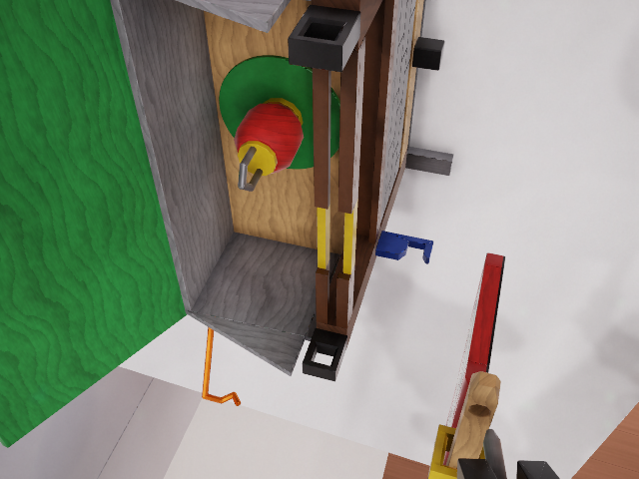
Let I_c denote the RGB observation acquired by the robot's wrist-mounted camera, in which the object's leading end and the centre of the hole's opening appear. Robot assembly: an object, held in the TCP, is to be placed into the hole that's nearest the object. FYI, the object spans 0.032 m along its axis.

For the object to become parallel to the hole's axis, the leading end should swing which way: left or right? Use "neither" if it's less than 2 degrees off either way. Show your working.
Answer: Leading end at (489, 429)
10 mm back along its center line: (494, 460)
If it were straight, that would be at (486, 459)
The difference has a component of 8.8 px right
At about 3.5 px/mm, that's 8.8 / 3.5 = 2.5 mm
Its back end leans asin(2.5 / 10) = 14° that way, so its leading end points left
Answer: right
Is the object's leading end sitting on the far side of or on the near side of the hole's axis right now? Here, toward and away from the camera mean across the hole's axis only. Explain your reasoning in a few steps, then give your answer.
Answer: Leading end at (489, 429), hole at (479, 411)
Gap along the axis ≈ 3.3 mm
Pushed straight in, it lands at (491, 420)
Its miss has a component of 7.2 px to the far side
Scale that way ≈ 1.72 px/mm
Offset = 7.2 / 1.72 = 4.2 mm
Answer: far side
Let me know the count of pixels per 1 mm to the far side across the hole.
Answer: 1.7
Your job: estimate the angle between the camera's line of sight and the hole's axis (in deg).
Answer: 58
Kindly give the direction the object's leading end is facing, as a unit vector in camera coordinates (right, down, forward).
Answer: [0.04, -0.70, 0.71]
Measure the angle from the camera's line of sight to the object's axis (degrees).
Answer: 61
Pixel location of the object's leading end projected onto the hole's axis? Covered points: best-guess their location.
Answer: (478, 420)
